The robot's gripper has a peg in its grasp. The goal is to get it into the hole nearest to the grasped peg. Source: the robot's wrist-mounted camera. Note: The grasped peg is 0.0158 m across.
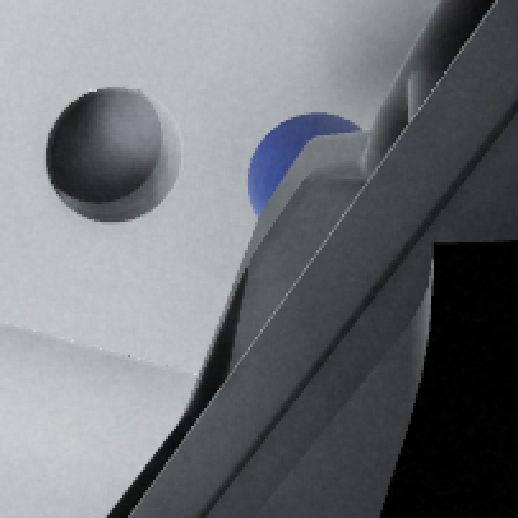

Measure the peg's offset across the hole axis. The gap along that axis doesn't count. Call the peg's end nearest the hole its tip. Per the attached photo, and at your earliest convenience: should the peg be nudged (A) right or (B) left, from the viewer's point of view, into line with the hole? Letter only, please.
B
